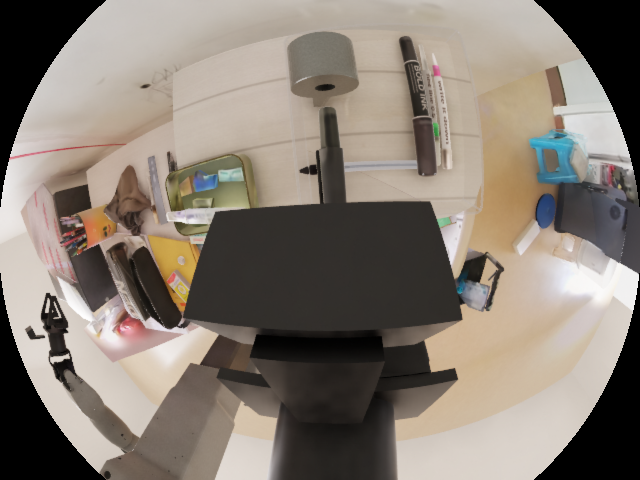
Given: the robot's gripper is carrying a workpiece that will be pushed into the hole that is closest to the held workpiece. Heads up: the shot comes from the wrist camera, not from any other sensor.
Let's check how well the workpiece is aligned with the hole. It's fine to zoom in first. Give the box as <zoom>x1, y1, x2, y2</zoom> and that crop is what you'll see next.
<zoom>260, 70, 390, 200</zoom>
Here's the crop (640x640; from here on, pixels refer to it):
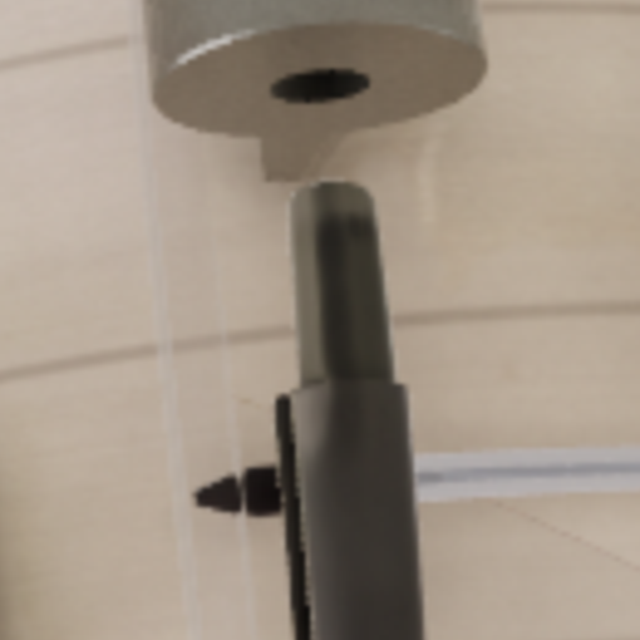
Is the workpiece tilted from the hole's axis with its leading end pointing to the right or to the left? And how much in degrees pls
Right, 1 degree
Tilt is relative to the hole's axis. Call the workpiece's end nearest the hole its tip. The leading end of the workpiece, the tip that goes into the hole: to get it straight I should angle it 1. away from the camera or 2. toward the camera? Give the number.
2
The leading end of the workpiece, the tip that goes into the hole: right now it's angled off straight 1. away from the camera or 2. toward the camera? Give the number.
1
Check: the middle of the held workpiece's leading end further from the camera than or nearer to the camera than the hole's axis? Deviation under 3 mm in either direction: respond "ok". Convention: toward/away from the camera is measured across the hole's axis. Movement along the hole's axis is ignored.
Further
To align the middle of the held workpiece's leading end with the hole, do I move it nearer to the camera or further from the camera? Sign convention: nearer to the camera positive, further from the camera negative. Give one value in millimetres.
+7.1
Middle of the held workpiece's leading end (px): (329, 188)
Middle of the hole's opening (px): (320, 86)
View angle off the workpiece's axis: 68 degrees
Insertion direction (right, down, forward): [-0.10, -0.94, -0.31]
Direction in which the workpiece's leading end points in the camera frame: [-0.08, -0.97, -0.21]
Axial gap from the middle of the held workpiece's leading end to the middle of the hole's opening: 14.3 mm
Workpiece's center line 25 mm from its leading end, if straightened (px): (346, 348)
